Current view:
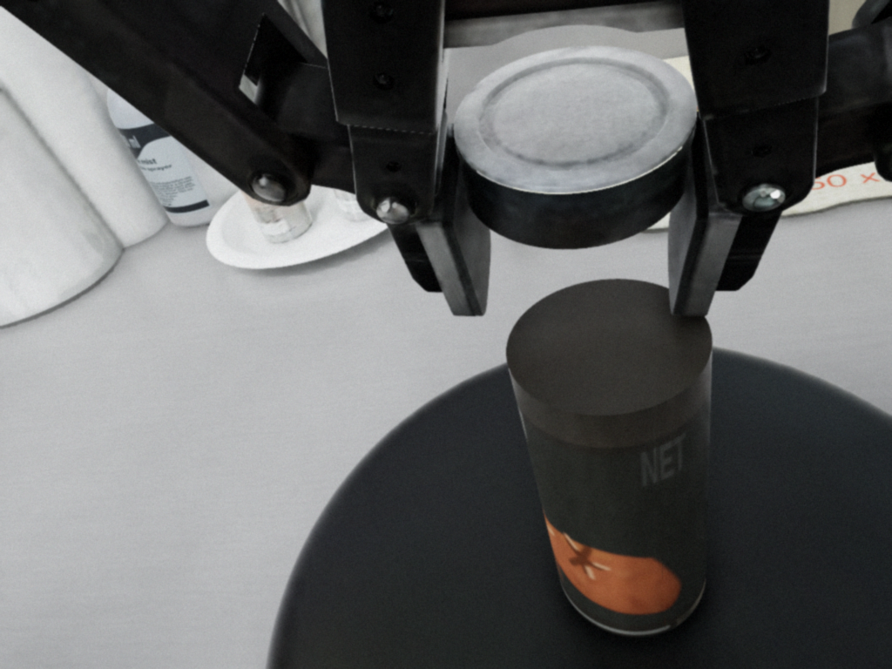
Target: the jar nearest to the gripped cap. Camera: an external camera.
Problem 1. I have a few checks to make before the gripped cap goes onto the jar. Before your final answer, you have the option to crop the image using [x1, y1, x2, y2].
[310, 30, 790, 510]
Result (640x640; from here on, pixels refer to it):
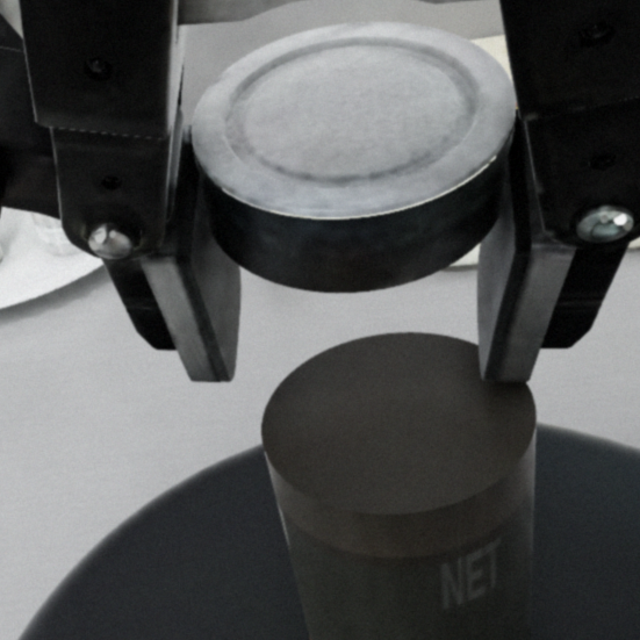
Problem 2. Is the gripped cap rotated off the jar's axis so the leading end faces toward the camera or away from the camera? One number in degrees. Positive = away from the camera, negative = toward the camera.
+10
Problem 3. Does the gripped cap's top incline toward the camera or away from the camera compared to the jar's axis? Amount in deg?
toward, 10 degrees
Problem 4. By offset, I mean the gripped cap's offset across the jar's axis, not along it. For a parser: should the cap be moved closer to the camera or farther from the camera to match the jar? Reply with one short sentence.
It should be moved closer to the camera.
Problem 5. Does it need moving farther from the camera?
No.
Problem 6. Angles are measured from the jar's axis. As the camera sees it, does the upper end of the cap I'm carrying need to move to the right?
No
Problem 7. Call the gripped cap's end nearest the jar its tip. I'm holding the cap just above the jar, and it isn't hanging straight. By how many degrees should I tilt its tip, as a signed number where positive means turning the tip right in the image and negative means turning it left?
4°
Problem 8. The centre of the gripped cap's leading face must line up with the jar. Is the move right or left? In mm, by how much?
right, 2 mm
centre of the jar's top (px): x=392, y=412
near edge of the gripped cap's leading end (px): x=360, y=292
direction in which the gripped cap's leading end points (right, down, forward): [0.18, 0.62, 0.77]
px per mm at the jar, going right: 6.8
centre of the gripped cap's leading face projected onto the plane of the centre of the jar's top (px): x=374, y=367
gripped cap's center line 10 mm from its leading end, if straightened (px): x=341, y=120
